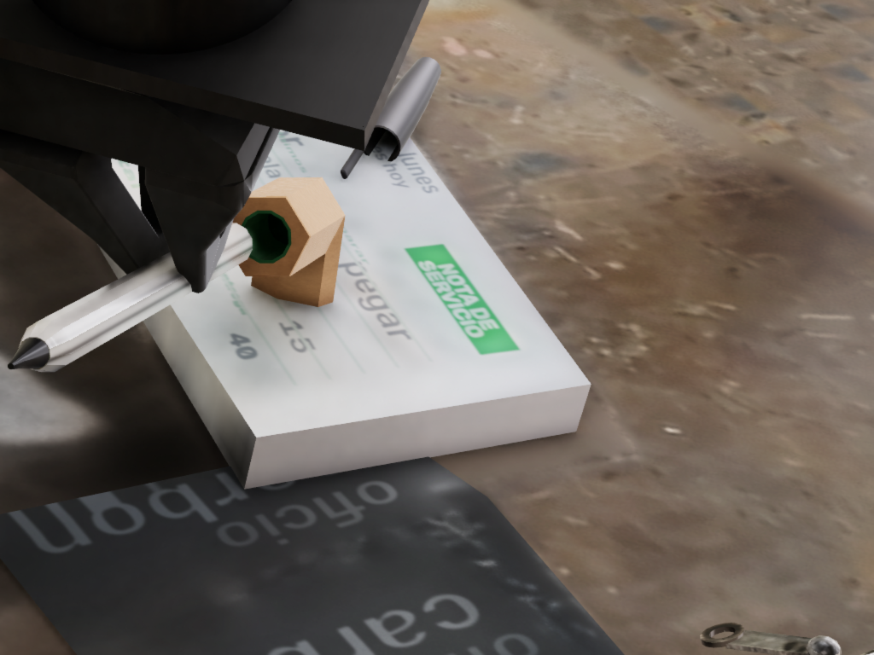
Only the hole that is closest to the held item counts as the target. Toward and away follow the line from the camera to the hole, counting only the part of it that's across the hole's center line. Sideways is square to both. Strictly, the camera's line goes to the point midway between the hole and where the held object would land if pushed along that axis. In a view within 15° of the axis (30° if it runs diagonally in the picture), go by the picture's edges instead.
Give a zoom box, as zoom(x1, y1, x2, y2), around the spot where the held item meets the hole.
zoom(160, 130, 330, 300)
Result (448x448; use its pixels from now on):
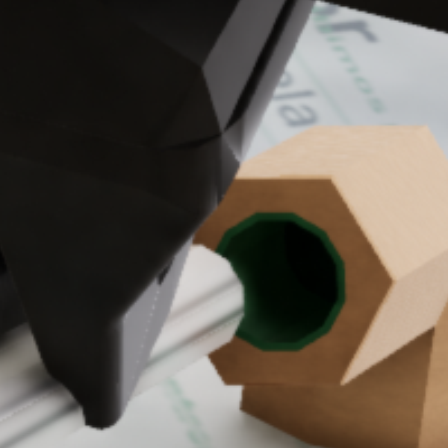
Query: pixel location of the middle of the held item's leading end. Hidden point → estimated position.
[189, 300]
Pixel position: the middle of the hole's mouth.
[277, 281]
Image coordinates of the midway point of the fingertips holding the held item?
[60, 371]
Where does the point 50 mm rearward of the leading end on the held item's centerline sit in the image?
[28, 389]
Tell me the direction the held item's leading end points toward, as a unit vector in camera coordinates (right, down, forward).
[0.20, -0.17, 0.96]
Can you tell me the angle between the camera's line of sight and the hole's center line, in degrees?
17 degrees
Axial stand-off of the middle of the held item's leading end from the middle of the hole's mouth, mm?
7.8 mm
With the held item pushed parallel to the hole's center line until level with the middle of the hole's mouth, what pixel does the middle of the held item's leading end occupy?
[212, 287]
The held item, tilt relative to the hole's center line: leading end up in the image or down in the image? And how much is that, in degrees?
0 degrees
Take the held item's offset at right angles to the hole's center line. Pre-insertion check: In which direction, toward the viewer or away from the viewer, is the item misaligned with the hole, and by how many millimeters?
Away from the viewer, 5.5 mm
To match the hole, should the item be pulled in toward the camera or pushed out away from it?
Pulled in
